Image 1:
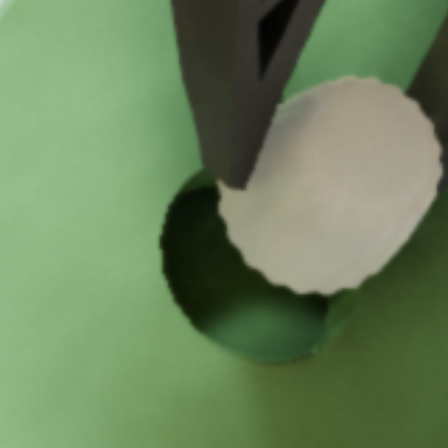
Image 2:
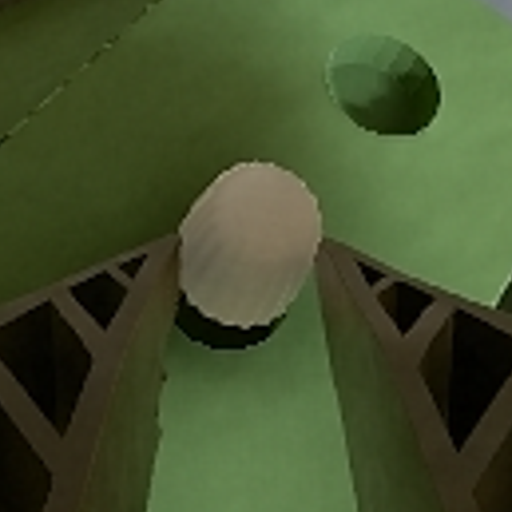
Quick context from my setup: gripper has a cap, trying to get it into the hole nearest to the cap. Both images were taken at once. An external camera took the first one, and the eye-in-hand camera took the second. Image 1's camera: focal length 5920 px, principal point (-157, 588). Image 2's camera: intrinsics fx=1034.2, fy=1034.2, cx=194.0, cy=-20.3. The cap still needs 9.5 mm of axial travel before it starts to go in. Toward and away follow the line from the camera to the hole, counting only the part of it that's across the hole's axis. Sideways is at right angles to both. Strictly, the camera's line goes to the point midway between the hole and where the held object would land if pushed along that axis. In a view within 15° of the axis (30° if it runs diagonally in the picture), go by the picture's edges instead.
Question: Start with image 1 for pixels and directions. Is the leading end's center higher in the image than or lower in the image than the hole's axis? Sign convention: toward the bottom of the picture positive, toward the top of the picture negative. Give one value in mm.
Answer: -1.7
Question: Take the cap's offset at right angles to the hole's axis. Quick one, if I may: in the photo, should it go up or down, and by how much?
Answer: Down, 1.7 mm
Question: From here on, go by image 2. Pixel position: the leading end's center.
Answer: (237, 261)
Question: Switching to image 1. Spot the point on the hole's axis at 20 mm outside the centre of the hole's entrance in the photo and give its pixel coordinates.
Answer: (351, 179)
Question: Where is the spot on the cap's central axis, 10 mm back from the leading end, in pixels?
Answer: (354, 163)
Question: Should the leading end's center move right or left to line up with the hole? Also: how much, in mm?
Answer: 0.5 mm left
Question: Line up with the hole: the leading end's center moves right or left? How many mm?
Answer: 0.5 mm left
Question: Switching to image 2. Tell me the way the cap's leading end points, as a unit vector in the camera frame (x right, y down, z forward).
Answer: [-0.20, 0.61, 0.77]
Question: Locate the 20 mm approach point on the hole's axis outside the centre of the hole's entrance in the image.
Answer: (265, 210)
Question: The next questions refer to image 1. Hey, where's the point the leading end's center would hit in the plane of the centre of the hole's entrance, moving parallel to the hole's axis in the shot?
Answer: (268, 237)
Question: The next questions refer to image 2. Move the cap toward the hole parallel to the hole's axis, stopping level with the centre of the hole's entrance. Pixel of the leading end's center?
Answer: (219, 291)
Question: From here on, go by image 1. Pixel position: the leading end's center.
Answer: (309, 201)
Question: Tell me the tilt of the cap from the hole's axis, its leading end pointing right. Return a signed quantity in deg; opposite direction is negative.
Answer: 0.0
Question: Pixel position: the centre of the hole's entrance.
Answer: (263, 257)
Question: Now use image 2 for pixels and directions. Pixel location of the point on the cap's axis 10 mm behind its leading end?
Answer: (259, 224)
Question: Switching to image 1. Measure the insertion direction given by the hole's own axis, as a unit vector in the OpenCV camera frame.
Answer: [-0.28, 0.25, 0.93]
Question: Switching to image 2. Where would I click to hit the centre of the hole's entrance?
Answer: (224, 278)
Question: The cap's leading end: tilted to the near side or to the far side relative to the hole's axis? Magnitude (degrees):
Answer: 0.8 degrees to the near side
